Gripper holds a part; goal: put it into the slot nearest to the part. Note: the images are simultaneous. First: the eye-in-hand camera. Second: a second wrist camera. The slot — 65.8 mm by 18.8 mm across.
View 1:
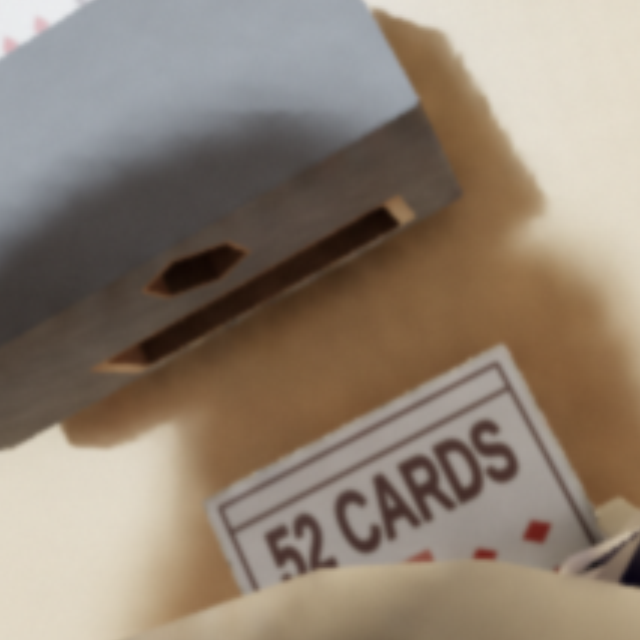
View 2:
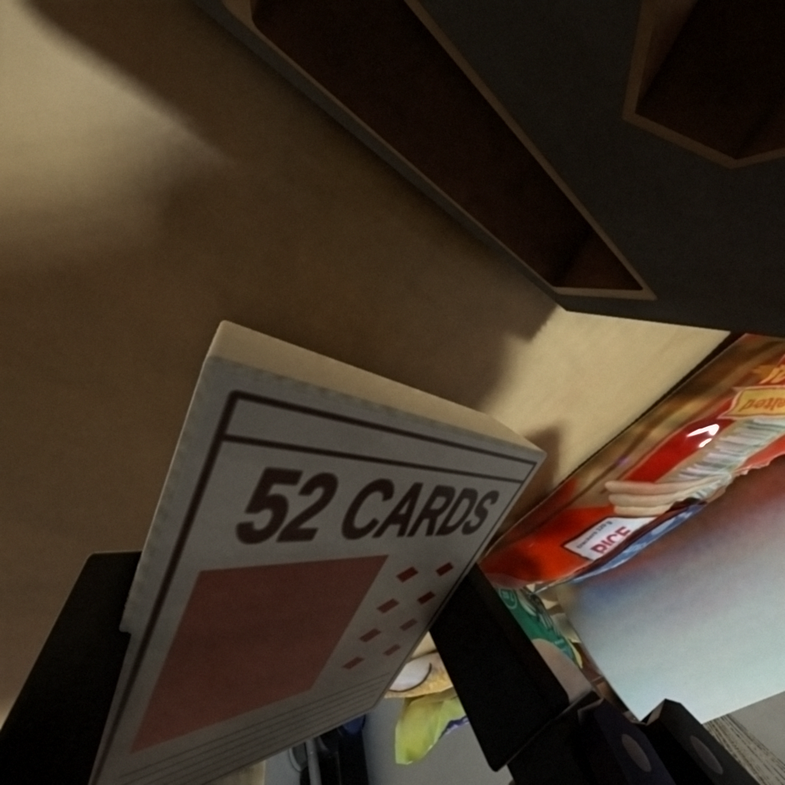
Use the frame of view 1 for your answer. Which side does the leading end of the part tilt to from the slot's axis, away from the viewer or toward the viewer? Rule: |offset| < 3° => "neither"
neither
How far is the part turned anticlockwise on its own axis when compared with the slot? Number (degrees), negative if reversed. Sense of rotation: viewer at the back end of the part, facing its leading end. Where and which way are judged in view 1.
-5.9
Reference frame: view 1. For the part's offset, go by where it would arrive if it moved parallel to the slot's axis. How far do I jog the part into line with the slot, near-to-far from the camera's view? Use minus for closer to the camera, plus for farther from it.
+3 mm
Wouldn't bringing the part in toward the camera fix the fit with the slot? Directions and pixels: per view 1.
No
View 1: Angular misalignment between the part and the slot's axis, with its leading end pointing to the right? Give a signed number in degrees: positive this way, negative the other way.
-0.2
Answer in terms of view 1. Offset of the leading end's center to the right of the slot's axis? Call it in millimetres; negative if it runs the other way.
+7
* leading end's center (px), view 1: [357, 422]
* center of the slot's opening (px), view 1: [257, 291]
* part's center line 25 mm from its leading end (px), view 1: [414, 538]
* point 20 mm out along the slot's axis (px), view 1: [298, 375]
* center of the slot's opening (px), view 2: [484, 182]
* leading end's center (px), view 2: [421, 400]
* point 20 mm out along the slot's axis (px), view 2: [423, 308]
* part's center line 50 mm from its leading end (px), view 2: [317, 597]
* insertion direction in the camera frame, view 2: [0.43, -0.88, -0.20]
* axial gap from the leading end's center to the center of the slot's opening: 34 mm
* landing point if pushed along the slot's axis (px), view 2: [519, 210]
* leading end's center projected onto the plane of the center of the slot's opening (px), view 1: [285, 274]
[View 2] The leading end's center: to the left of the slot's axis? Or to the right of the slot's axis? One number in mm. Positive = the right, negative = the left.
+7
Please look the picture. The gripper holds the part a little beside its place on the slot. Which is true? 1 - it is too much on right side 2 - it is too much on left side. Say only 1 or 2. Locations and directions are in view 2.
1
